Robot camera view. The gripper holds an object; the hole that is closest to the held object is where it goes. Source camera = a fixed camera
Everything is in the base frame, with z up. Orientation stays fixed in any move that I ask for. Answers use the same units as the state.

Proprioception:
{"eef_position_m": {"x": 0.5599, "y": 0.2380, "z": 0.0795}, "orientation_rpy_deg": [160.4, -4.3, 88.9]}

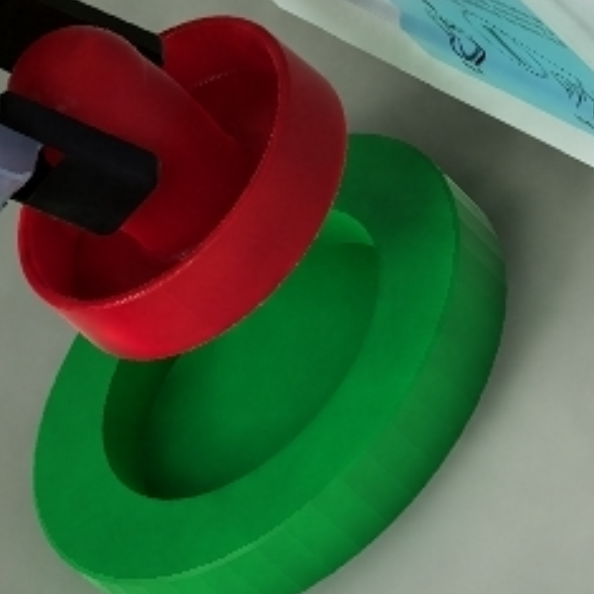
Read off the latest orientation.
[160.4, -4.3, 88.9]
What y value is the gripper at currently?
0.2380 m
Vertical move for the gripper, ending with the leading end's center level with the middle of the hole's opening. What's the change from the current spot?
{"x": 0.0000, "y": 0.0000, "z": -0.0355}
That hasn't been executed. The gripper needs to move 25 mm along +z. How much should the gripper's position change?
{"x": 0.0000, "y": 0.0000, "z": 0.0250}
